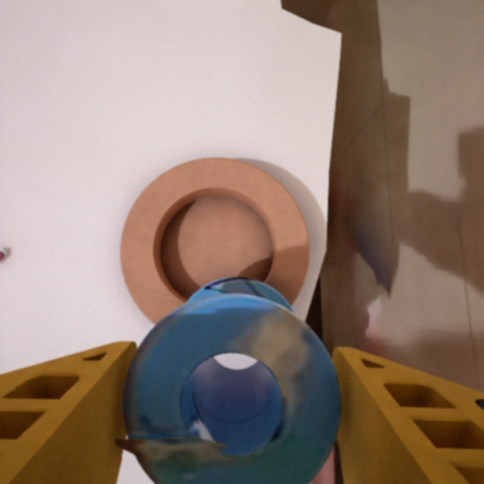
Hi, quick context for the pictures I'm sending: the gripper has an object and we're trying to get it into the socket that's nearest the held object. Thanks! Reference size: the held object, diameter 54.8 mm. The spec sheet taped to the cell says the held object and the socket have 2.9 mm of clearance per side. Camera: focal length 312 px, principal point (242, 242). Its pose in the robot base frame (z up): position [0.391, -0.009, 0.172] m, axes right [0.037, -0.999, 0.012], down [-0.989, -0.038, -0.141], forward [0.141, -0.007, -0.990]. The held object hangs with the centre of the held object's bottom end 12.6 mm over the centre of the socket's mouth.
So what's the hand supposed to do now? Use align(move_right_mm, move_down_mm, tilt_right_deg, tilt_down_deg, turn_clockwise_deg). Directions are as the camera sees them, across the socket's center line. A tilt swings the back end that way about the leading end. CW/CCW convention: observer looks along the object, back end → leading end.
align(-11.0, -42.1, 1, -6, 0)

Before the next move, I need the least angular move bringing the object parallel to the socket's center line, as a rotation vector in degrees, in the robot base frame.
[1, 6, 0]

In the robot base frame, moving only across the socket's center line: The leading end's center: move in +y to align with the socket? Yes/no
Yes

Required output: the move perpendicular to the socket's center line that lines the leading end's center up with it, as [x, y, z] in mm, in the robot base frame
[41.6, 12.5, 0.0]

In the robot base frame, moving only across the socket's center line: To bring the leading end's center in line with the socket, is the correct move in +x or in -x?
+x

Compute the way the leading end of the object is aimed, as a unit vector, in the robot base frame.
[0.10, -0.02, -0.99]

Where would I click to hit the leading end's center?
(237, 340)

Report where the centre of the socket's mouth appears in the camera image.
(215, 247)

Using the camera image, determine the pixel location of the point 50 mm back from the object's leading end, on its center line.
(232, 390)

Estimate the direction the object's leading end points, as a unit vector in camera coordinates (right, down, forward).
[0.01, 0.04, 1.00]

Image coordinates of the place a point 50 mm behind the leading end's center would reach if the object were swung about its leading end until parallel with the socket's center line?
(236, 371)

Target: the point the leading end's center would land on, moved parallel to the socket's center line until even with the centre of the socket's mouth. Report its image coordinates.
(237, 335)

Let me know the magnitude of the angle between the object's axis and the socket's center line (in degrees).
6°
